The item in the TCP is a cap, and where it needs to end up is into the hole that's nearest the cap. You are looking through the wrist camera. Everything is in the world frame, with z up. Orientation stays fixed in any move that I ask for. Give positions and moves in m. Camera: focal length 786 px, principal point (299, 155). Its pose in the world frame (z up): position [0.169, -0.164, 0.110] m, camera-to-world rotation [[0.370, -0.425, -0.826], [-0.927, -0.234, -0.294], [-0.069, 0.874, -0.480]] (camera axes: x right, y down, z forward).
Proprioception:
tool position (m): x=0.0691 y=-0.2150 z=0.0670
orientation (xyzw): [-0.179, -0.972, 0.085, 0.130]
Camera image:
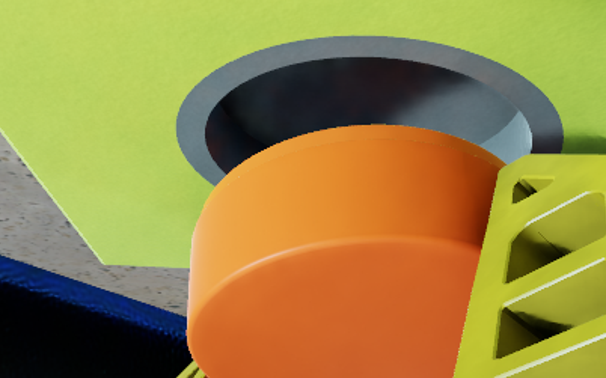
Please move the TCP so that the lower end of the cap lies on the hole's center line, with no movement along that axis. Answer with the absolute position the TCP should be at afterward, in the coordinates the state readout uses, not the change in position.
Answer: x=0.0677 y=-0.2153 z=0.0670
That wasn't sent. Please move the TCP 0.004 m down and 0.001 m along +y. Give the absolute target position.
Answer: x=0.0691 y=-0.2140 z=0.0630
